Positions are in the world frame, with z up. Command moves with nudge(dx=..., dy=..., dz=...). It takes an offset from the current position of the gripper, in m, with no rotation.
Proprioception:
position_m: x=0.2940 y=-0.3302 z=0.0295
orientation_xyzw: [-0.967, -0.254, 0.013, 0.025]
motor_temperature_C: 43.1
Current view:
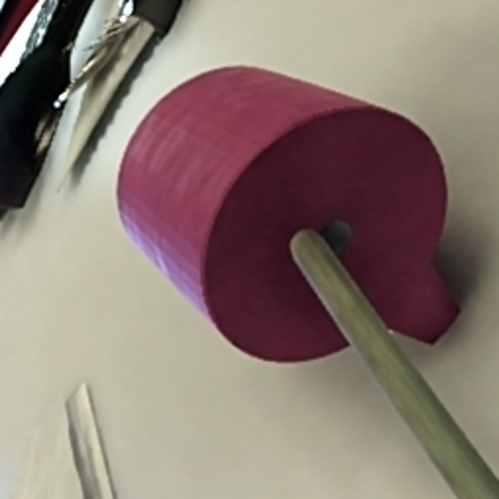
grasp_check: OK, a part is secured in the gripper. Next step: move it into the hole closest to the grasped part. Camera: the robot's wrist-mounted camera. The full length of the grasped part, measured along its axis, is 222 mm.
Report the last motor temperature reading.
43.1 C
